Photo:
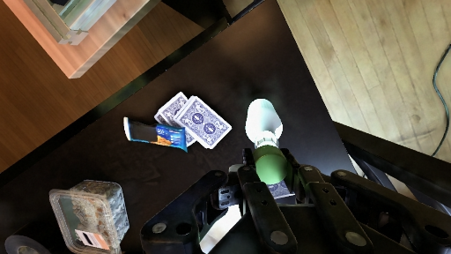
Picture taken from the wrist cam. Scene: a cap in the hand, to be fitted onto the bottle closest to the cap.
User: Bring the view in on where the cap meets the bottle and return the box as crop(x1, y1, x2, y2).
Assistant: crop(220, 110, 320, 210)
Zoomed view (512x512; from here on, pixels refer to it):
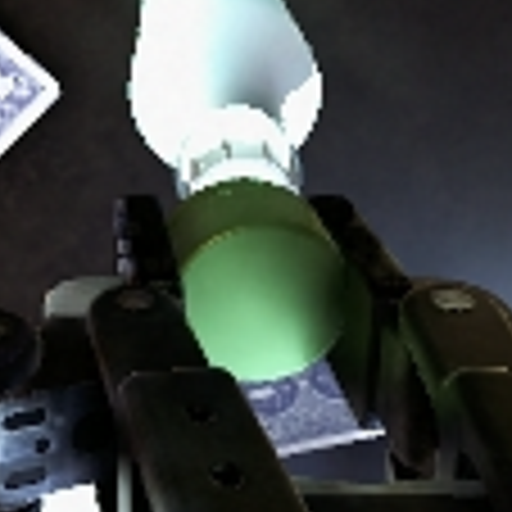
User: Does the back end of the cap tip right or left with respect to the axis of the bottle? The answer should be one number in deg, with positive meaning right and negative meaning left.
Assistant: 7
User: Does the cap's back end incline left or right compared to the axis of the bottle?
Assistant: Right
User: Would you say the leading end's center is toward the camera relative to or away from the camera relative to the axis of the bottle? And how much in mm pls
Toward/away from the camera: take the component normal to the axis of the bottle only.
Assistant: Toward, 7.5 mm
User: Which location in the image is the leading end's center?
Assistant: (240, 254)
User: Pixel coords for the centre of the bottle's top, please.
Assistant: (242, 207)
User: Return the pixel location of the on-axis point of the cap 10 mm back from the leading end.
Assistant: (252, 285)
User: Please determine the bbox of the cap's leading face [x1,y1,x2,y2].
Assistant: [156, 177, 325, 328]
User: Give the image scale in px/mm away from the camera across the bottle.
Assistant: 4.6
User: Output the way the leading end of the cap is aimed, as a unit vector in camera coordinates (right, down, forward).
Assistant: [0.03, -0.29, 0.96]
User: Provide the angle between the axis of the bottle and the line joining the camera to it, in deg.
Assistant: 27°
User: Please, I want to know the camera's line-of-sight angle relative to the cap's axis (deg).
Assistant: 29°
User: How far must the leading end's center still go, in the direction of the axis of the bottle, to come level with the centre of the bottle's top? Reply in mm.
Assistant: 31.6 mm
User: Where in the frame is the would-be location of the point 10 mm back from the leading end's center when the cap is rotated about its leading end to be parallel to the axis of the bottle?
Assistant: (245, 287)
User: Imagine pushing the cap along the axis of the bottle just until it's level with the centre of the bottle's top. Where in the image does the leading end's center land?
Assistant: (228, 173)
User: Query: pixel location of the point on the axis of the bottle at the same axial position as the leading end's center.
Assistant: (256, 293)
